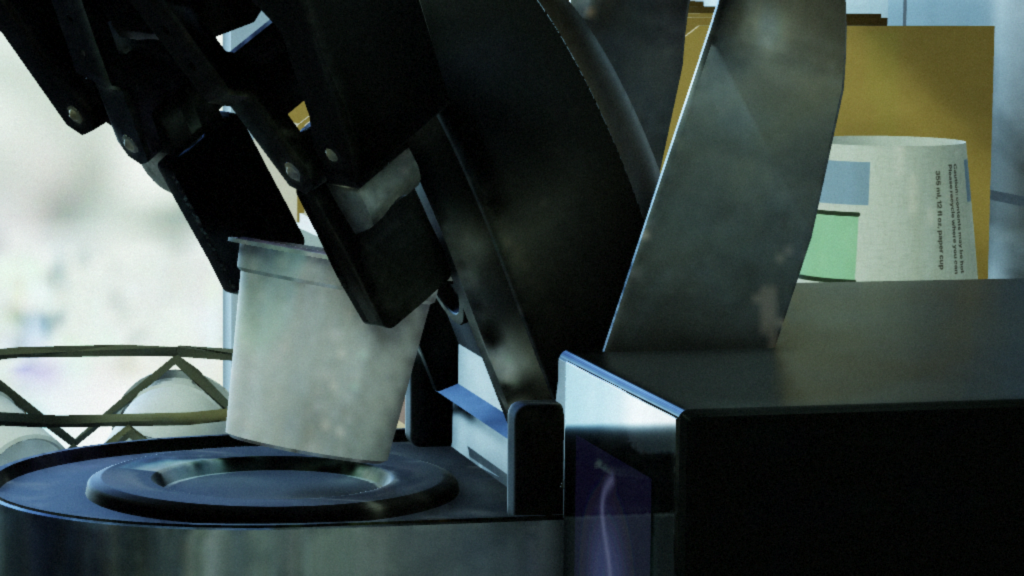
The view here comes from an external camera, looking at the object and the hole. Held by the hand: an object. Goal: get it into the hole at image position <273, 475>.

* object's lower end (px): (306,449)
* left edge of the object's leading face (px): (224,434)
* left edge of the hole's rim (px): (153,475)
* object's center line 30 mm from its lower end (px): (329,317)
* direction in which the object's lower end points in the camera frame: [-0.18, 0.98, 0.01]
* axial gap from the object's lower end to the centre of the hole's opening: 8.3 mm
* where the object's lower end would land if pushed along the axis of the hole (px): (306,485)
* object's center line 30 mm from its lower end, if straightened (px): (306,316)
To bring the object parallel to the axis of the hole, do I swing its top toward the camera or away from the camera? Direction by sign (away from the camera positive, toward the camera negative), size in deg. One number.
-6
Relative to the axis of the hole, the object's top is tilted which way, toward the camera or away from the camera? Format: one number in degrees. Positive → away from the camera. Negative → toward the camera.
6
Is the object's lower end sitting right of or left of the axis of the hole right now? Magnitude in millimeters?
right, 7.3 mm
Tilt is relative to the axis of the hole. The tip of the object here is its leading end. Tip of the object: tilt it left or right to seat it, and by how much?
Right by 10°
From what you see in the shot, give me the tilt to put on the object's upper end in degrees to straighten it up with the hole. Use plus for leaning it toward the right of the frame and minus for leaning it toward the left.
-10°
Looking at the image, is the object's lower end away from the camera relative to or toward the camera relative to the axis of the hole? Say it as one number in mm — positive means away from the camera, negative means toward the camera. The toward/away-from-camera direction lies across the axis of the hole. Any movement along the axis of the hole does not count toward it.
-13.3
